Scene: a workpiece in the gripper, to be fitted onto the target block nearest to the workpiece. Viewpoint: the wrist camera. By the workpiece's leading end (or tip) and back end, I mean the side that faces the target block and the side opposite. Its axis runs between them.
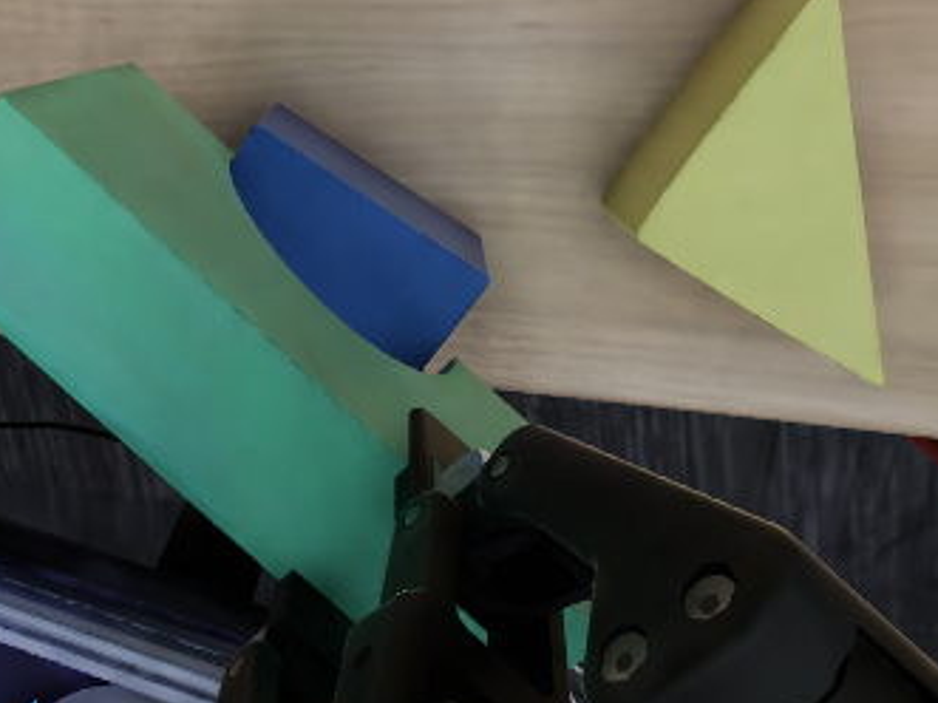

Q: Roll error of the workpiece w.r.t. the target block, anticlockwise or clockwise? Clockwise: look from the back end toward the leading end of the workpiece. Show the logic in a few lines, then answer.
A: Across its leading end, its midline runs from [91, 112] to [502, 483]
Matched to the target block, that would run from [67, 147] to [533, 453]
So it's rolled about 9° clockwise
Answer: clockwise
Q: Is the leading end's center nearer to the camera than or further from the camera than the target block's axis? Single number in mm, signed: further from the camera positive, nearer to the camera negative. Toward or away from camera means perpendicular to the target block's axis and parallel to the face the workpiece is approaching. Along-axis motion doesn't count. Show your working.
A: Leading end at [299, 300], target block at [298, 309]
Gap along the axis ≈ 3.2 mm
Pushed straight on, it lands at [300, 295]
Its miss has a component of 13.7 px nearer to the camera
Scale that way ≈ 3.35 px/mm
Offset = 13.7 / 3.35 = 4.1 mm
Answer: -4.1
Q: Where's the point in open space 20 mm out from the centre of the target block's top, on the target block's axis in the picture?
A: [287, 339]
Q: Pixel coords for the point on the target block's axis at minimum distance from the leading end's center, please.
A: [297, 314]
